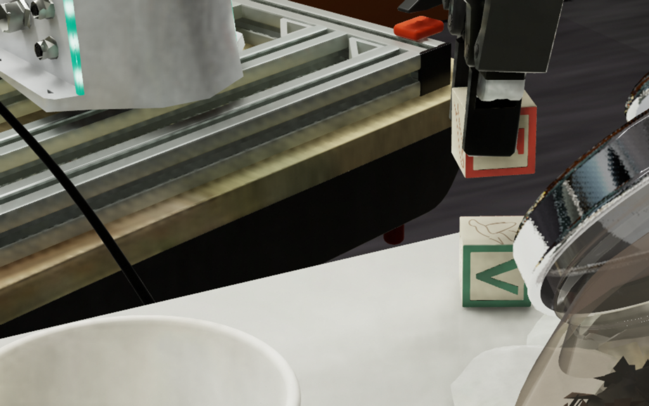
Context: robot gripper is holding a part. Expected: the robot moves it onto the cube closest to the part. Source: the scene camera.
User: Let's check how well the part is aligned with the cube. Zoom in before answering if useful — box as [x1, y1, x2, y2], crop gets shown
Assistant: [370, 40, 600, 270]
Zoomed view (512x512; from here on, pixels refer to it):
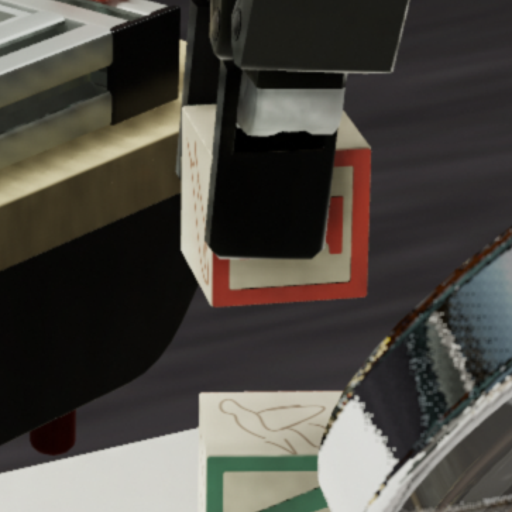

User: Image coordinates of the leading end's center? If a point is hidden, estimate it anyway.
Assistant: (272, 273)

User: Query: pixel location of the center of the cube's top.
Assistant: (278, 422)

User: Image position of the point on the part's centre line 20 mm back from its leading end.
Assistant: (274, 174)

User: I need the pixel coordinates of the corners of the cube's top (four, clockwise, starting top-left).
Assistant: (198, 391), (350, 389), (363, 455), (204, 456)

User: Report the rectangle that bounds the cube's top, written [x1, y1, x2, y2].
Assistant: [198, 389, 363, 456]

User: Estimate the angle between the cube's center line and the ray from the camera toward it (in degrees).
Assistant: 66 deg

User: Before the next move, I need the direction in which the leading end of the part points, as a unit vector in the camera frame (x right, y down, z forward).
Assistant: [0.02, 0.92, 0.38]

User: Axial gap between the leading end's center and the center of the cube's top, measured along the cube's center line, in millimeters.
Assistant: 31 mm

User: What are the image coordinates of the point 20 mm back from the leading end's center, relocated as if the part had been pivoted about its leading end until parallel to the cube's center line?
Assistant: (274, 174)

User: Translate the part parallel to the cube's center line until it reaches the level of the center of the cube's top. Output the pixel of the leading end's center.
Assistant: (269, 425)

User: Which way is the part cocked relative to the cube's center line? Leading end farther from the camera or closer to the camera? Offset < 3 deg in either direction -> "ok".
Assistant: ok

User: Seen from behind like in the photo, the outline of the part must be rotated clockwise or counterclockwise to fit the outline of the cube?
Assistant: clockwise

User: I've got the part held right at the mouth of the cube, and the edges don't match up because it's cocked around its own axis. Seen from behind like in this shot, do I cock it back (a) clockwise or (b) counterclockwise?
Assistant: a

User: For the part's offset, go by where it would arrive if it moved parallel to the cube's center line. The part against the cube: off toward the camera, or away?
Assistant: toward the camera

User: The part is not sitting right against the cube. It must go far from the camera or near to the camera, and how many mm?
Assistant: Far from the camera, by 1 mm.
